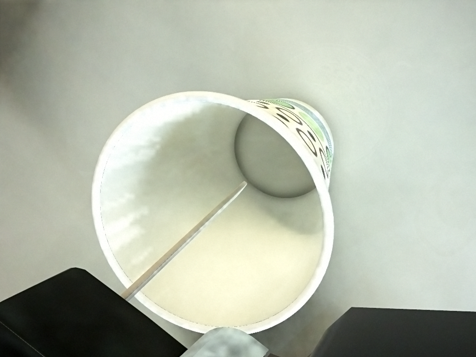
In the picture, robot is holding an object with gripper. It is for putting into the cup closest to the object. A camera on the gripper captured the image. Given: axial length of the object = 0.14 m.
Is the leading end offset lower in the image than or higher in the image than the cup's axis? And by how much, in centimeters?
1.55 cm higher
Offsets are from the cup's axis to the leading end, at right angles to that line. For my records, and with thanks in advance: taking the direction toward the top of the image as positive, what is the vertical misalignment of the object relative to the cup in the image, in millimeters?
+15.5 mm
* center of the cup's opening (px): (204, 221)
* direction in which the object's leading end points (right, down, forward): [0.29, -0.30, 0.91]
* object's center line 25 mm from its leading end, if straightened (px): (214, 212)
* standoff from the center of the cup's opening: 0.61 cm
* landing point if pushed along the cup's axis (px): (248, 181)
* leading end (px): (242, 186)
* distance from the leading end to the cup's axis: 2.20 cm
